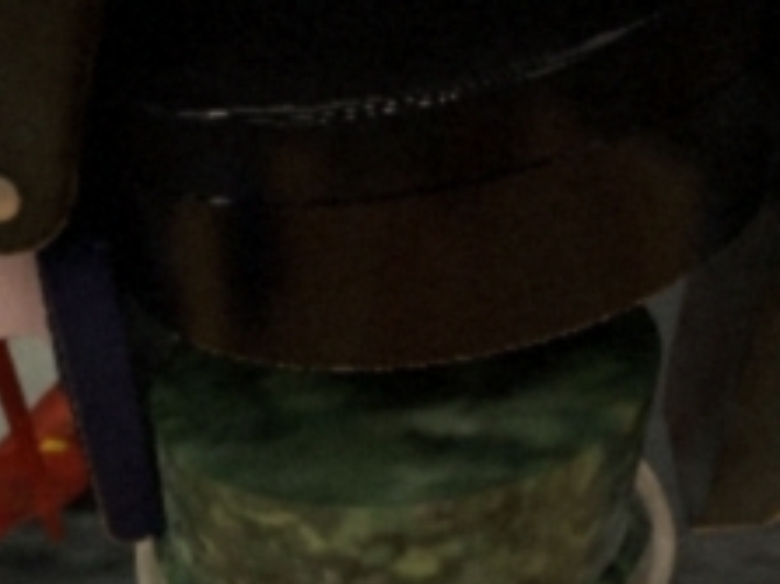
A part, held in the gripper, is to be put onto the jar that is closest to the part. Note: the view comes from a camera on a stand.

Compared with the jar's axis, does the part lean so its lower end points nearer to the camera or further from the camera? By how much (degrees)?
2.4° further
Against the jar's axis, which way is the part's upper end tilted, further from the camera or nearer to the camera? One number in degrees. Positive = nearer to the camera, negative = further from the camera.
+2.4
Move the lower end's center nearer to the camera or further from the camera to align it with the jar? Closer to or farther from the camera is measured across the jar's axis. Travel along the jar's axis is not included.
Nearer
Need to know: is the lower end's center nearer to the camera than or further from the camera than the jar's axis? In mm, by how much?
8.3 mm further
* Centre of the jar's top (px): (383, 360)
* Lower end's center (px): (412, 198)
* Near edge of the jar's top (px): (377, 508)
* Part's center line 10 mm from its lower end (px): (414, 81)
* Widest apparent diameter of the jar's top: 518 px
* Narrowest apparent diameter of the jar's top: 259 px
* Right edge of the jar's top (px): (662, 336)
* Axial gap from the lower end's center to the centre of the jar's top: 10.7 mm
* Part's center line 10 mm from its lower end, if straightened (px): (417, 78)
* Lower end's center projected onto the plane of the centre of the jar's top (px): (408, 309)
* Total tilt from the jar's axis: 2.7°
